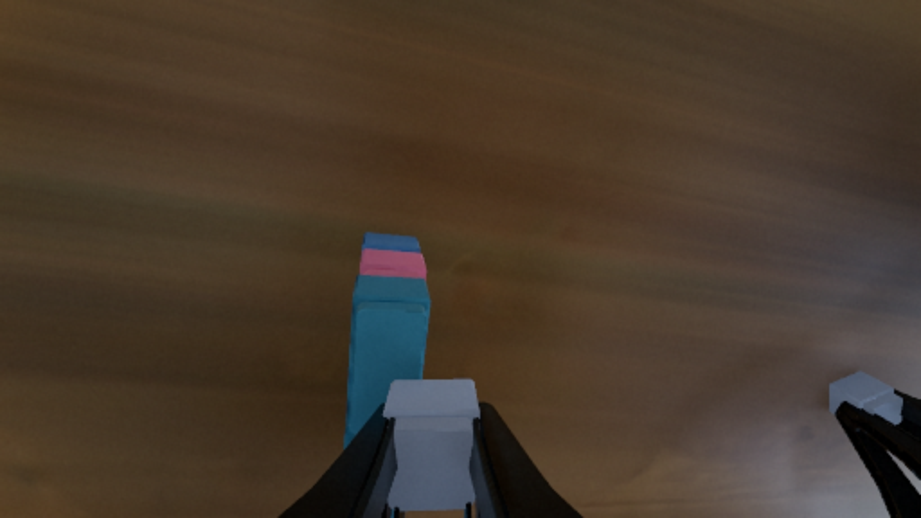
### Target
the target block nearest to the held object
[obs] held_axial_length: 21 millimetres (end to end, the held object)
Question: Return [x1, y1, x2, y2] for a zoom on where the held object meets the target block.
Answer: [330, 208, 640, 518]
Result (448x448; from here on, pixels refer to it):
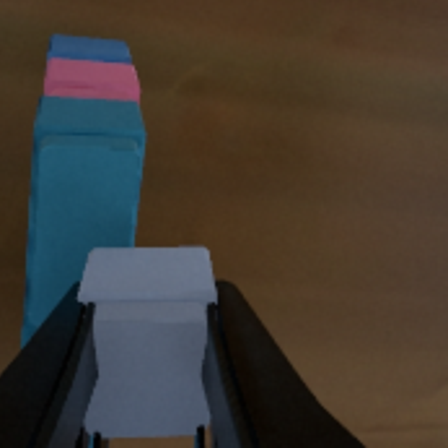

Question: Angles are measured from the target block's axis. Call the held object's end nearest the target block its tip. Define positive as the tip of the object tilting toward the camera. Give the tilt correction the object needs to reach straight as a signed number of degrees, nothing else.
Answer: 11

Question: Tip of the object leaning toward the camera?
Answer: No

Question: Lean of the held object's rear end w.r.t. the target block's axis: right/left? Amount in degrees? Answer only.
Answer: left, 6°

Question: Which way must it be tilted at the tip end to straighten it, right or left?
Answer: left

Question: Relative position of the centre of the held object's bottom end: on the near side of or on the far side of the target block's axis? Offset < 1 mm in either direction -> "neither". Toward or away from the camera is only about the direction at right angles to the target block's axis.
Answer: far side

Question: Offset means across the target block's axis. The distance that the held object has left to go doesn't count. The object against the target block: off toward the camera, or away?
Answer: away

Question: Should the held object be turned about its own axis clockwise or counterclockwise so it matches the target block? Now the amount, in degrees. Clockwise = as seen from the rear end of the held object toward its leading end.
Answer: clockwise, 6°

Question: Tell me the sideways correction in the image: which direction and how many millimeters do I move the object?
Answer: Left, 10.4 mm

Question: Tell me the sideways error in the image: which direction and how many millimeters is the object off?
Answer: Right, 10.4 mm

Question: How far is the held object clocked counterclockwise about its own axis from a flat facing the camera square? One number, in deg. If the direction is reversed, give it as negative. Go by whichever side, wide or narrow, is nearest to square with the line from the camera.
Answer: 2
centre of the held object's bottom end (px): [149, 303]
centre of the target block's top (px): [83, 242]
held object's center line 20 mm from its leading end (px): [147, 377]
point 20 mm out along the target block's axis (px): [84, 319]
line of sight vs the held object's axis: 28°
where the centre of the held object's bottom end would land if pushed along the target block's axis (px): [143, 266]
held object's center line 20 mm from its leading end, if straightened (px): [164, 398]
